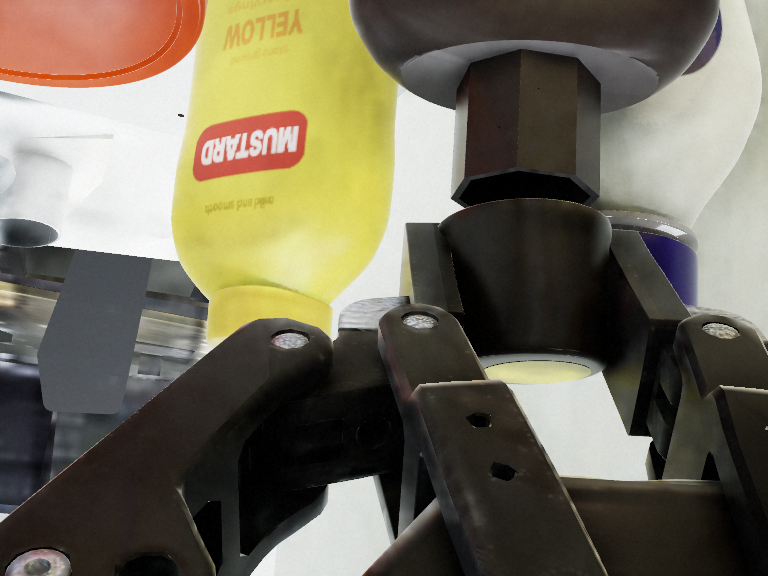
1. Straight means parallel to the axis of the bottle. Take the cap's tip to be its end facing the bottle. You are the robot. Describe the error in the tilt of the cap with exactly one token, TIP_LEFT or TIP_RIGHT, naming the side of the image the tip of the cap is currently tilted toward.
TIP_LEFT
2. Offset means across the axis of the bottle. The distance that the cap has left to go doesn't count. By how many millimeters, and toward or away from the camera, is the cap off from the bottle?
6 mm away from the camera.
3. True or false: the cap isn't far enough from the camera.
False
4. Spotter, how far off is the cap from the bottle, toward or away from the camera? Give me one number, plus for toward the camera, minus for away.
-6 mm
